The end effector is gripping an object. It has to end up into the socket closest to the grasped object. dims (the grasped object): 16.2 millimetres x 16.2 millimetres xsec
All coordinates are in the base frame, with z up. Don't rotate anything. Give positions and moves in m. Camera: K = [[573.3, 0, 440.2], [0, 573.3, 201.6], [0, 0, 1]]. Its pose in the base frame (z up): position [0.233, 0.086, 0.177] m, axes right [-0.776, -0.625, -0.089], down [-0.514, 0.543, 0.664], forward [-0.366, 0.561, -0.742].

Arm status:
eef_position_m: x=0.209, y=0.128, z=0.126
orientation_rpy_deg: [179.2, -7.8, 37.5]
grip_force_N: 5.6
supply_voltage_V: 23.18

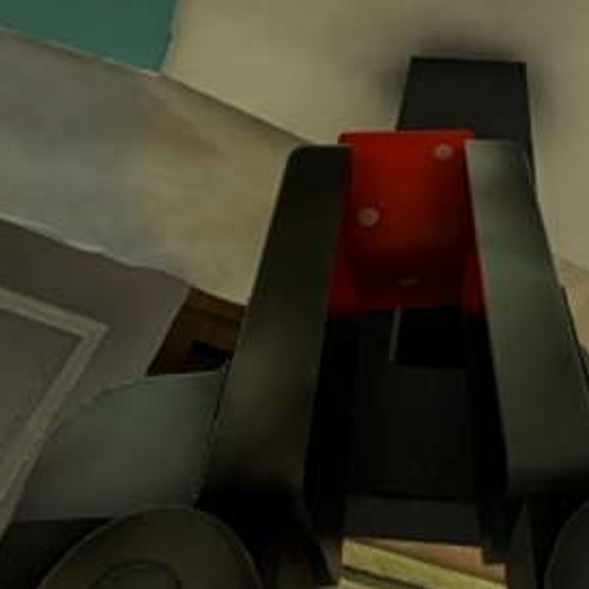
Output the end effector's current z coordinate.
0.126 m
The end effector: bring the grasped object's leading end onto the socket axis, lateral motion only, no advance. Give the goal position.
x=0.204, y=0.124, z=0.122
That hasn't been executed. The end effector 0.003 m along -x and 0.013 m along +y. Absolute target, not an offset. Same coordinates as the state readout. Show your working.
Now at x=0.209, y=0.128, z=0.126
Move by x=-0.003, y=0.013, z=0.000
x: 0.209 - 0.003 = 0.206
y: 0.128 + 0.013 = 0.141
z: 0.126 + 0.000 = 0.126
Final answer: x=0.206, y=0.141, z=0.126
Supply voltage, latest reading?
23.18 V
